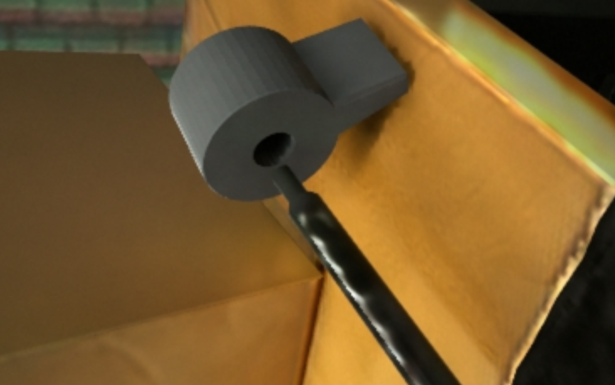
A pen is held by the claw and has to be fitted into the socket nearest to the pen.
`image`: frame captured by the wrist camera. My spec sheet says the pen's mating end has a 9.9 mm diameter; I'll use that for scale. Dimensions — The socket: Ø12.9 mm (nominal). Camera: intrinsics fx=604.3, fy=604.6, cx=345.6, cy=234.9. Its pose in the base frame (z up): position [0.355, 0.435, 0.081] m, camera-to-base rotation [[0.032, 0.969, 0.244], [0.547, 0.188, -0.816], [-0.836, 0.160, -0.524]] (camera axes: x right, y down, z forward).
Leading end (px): [280, 173]
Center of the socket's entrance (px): [274, 150]
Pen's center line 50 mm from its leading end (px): [381, 312]
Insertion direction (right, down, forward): [-0.45, -0.74, 0.49]
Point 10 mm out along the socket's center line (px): [288, 174]

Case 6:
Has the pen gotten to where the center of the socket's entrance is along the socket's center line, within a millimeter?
No
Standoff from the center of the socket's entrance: 8.2 mm
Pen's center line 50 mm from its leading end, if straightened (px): [364, 318]
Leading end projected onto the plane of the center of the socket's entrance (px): [269, 153]

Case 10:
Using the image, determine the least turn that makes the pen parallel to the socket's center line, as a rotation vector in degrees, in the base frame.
[5, -4, 0]

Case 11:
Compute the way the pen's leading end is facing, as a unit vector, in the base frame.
[-0.61, -0.78, 0.11]

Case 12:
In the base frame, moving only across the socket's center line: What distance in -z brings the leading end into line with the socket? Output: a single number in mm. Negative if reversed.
1.3
